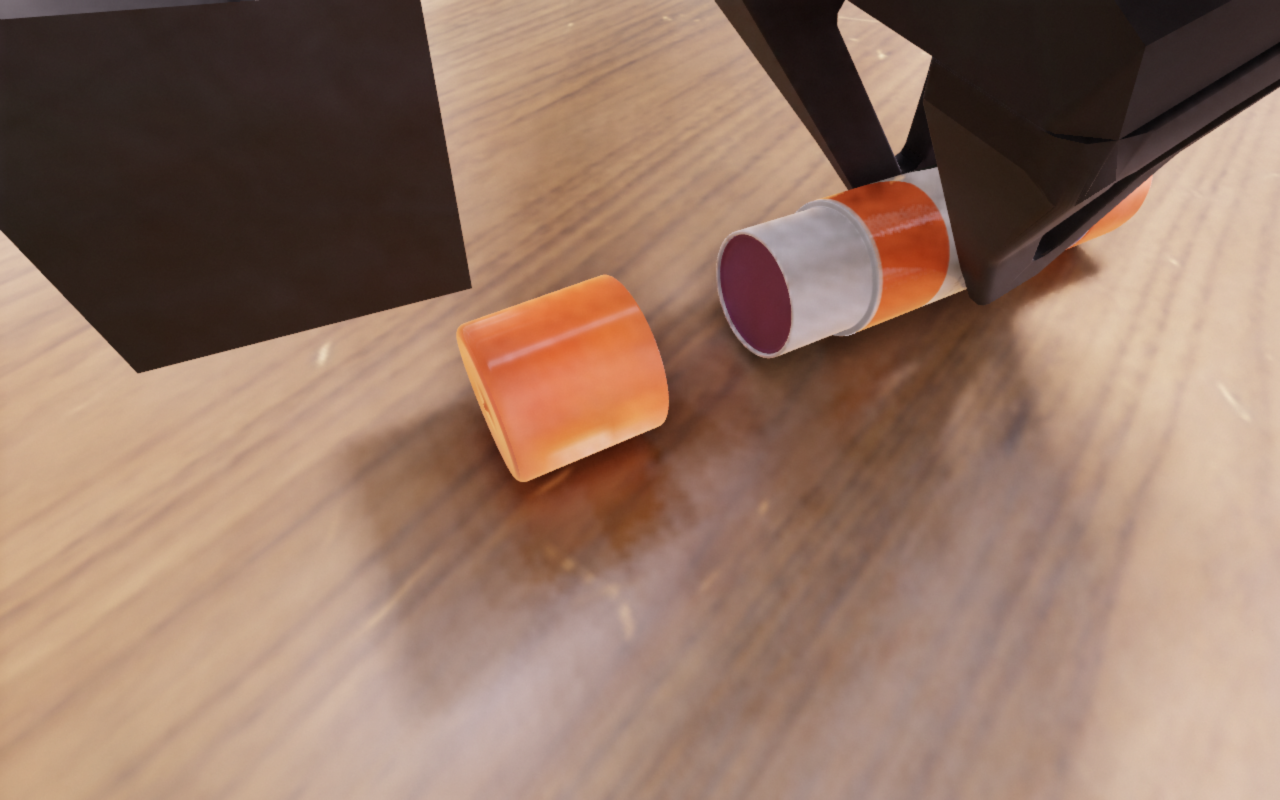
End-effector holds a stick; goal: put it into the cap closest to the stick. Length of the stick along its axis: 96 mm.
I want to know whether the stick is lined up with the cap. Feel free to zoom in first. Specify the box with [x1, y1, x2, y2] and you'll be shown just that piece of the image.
[380, 0, 1000, 620]
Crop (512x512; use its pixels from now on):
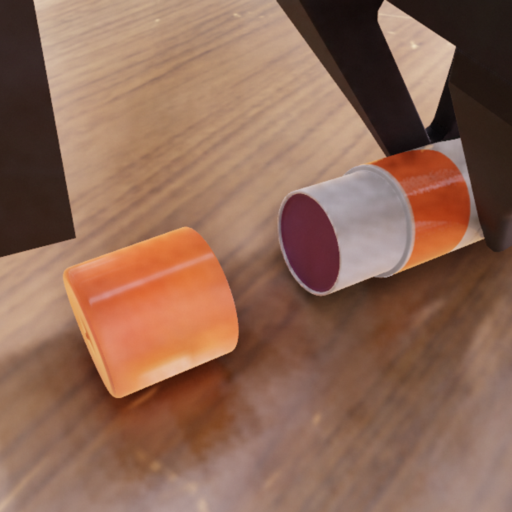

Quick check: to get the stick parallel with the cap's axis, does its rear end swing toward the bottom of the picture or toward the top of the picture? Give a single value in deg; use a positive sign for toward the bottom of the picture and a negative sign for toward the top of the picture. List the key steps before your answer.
Leading end at (306, 244)
30 mm back along its center line: (408, 209)
If it were straight, that would be at (406, 207)
The difference has a component of 3.0 px toward the bottom of the picture
At about 4.11 px/mm, that's 3.0 / 4.11 = 0.7 mm
Its rear end leans asin(0.7 / 30) = 1° that way, so its leading end points toward the top of the picture
=> -1

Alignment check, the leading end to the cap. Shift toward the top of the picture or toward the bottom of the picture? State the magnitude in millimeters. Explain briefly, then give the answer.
Leading end at (306, 244), cap at (205, 291)
Gap along the axis ≈ 26.7 mm
Pushed straight in, it lands at (201, 284)
Its miss has a component of 7.4 px toward the top of the picture
Scale that way ≈ 4.85 px/mm
Offset = 7.4 / 4.85 = 1.5 mm
=> 1.5 mm down

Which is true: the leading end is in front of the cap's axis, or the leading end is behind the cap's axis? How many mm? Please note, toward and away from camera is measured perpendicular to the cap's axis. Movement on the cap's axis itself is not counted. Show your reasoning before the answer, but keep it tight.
Leading end at (306, 244), cap at (205, 291)
Gap along the axis ≈ 26.7 mm
Pushed straight in, it lands at (201, 284)
Its miss has a component of 1.1 px away from the viewer
Scale that way ≈ 1.56 px/mm
Offset = 1.1 / 1.56 = 0.7 mm
=> 0.7 mm behind

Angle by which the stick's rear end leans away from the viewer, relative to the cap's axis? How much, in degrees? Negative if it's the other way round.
0

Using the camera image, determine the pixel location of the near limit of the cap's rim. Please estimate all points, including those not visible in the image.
(226, 283)

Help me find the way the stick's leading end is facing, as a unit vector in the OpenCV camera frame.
[-0.89, 0.34, -0.31]
